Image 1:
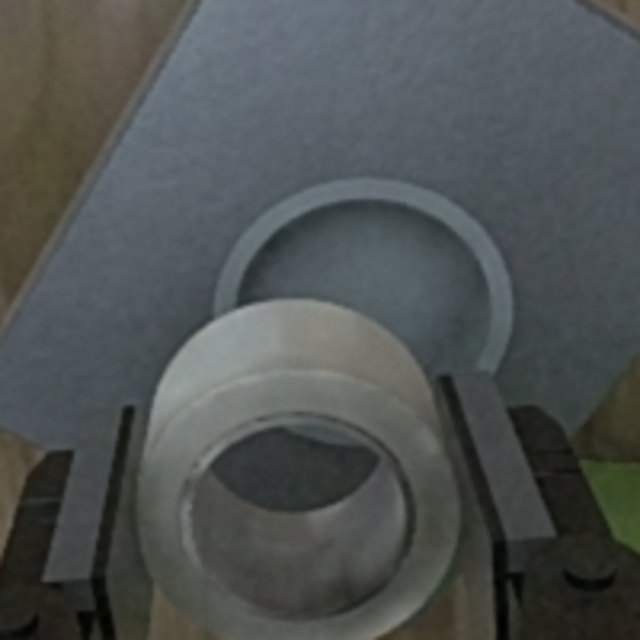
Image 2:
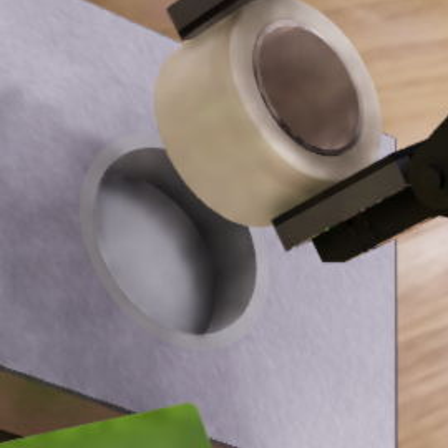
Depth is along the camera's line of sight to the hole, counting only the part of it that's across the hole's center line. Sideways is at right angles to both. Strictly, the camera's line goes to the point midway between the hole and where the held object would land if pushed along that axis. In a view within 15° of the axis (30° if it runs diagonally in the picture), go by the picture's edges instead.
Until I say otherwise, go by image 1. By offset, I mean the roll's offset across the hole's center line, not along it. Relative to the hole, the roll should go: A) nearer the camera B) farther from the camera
A

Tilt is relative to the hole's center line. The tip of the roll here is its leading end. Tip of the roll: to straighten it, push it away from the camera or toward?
Toward

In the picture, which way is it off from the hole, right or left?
left

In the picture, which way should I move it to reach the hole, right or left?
right
